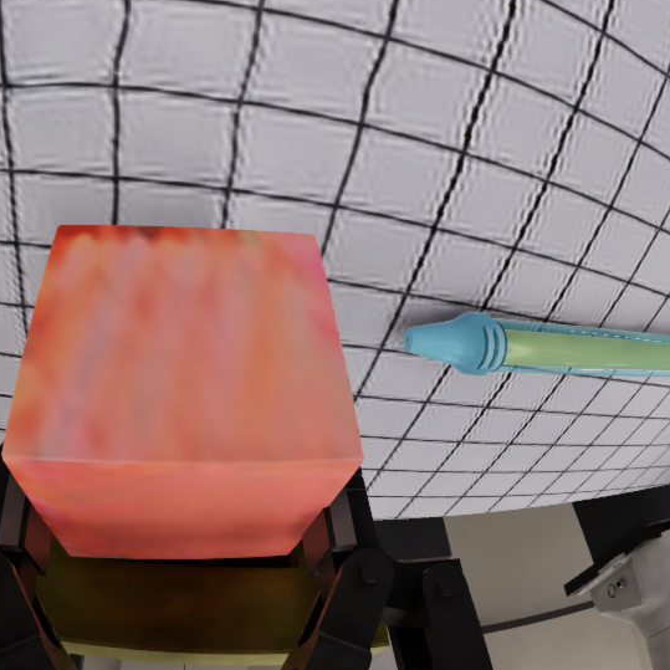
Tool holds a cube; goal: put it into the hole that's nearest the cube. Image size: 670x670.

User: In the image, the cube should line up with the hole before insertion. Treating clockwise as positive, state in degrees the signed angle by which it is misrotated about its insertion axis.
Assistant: -4°

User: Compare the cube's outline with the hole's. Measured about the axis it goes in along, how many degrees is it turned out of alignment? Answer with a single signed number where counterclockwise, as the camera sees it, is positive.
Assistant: +4 degrees

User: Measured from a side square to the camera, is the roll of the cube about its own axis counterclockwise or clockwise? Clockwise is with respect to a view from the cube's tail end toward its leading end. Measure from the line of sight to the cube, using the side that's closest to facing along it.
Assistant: counterclockwise

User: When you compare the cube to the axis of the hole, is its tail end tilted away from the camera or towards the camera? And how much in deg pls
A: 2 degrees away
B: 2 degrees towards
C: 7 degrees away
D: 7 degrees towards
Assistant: D

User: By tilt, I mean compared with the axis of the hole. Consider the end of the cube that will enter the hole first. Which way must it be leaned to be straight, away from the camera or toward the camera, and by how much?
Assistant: Toward the camera, 7°

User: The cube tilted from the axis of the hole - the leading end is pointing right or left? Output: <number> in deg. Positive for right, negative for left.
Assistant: -1

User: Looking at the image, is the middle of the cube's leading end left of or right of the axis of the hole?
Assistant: left

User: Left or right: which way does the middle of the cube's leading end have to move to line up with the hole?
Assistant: right

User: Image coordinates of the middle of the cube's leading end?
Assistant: x=175, y=461

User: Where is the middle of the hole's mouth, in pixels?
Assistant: x=190, y=470

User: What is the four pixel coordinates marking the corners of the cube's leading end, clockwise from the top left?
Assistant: x=81, y=376, x=268, y=379, x=291, y=556, x=61, y=556

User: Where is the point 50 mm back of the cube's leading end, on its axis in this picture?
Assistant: x=178, y=374

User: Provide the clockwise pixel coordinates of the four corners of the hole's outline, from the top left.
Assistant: x=102, y=388, x=286, y=399, x=303, y=567, x=69, y=555

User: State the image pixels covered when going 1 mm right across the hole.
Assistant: 2.9

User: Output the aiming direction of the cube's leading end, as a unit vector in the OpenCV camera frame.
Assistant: [-0.10, 0.65, 0.76]

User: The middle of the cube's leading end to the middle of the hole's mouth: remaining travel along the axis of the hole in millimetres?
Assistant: 6 mm

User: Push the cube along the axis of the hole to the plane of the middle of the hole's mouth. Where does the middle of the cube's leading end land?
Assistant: x=175, y=470

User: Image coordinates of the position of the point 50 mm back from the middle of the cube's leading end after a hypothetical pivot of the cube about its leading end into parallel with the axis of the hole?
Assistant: x=176, y=355
